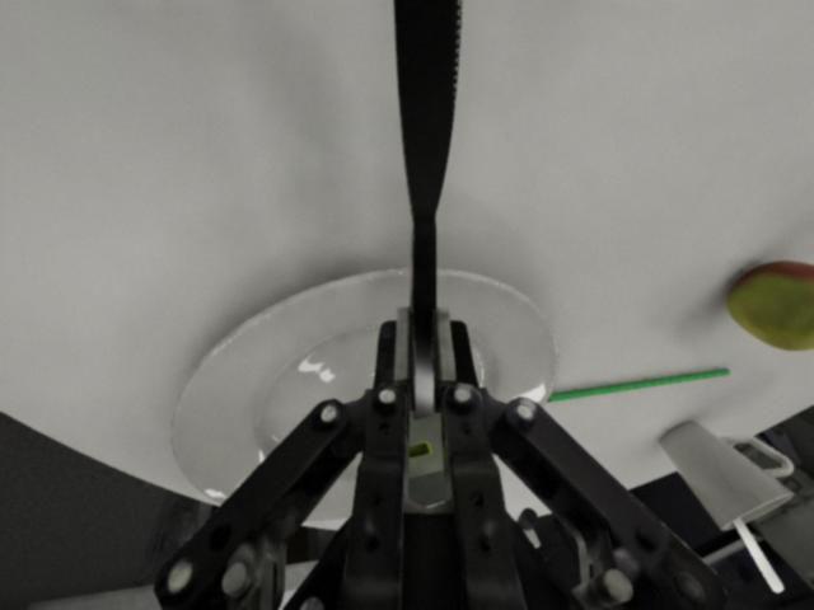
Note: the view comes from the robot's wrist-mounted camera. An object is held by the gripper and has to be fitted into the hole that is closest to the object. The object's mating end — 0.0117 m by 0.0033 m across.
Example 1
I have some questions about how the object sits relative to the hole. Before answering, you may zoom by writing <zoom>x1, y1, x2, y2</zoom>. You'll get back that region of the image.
<zoom>330, 330, 480, 480</zoom>
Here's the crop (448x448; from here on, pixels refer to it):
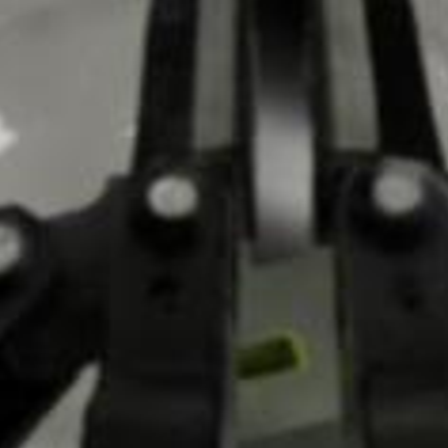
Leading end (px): [277, 255]
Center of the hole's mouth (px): [258, 359]
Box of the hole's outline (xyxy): [215, 334, 300, 384]
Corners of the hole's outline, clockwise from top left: [215, 350], [289, 334], [300, 367], [225, 384]
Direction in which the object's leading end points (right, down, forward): [0.03, 0.80, 0.60]
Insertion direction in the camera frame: [-0.09, 0.80, 0.59]
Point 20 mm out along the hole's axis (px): [269, 301]
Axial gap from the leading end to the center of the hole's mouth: 34 mm
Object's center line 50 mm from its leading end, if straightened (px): [317, 56]
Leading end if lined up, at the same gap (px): [278, 255]
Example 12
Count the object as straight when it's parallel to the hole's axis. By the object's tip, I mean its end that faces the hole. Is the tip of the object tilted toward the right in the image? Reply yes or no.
yes
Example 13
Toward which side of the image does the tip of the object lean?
Right
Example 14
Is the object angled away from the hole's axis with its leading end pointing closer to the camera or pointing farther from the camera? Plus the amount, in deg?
Farther, 2°
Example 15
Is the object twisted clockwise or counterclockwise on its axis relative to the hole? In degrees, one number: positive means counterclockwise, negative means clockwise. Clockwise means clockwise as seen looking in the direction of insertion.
-2
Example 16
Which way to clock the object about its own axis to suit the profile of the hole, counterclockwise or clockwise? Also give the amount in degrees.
Counterclockwise, 2°
